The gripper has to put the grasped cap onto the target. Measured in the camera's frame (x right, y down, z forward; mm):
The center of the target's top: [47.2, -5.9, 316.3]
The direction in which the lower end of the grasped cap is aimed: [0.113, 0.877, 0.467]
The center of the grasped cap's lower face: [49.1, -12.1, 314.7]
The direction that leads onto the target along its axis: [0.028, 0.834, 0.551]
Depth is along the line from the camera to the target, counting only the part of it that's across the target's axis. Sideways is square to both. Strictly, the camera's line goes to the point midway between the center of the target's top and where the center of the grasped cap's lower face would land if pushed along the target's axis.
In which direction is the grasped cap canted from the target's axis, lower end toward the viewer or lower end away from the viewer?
Toward

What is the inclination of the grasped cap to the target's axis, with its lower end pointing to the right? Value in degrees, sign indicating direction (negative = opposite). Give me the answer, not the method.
6

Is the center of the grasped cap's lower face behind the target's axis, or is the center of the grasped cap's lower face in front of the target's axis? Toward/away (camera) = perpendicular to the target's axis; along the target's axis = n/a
Behind

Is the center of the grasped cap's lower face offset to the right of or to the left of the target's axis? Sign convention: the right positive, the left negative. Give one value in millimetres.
2
